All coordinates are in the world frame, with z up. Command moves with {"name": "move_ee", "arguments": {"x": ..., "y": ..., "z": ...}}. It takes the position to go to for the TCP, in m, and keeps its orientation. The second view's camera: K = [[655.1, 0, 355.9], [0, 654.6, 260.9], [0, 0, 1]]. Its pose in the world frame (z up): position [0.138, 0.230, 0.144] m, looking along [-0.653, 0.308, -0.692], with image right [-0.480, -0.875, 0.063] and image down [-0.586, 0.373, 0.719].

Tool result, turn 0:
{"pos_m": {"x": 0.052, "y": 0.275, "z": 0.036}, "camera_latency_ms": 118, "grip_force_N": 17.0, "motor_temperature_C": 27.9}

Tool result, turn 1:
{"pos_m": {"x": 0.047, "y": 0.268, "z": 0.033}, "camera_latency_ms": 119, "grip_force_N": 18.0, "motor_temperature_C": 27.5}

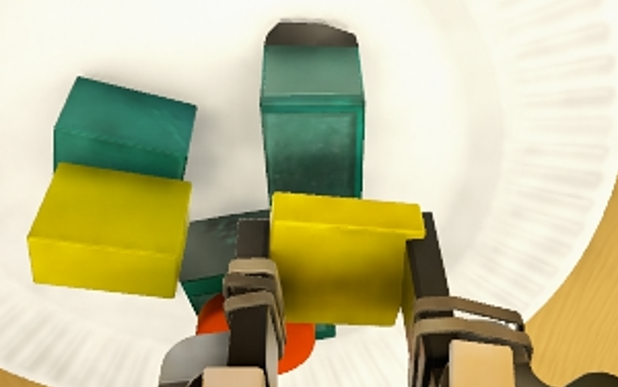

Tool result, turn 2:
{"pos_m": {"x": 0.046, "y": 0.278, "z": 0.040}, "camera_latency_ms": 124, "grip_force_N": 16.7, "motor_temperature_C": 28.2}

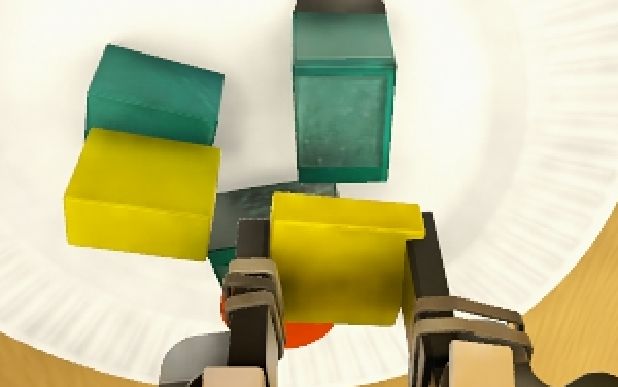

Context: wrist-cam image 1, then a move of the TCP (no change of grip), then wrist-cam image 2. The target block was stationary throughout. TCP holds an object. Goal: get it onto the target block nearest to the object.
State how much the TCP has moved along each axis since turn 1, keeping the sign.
{"x": -0.001, "y": 0.010, "z": 0.007}

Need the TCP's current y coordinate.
0.278 m

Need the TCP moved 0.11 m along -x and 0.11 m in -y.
{"name": "move_ee", "arguments": {"x": -0.064, "y": 0.168, "z": 0.040}}
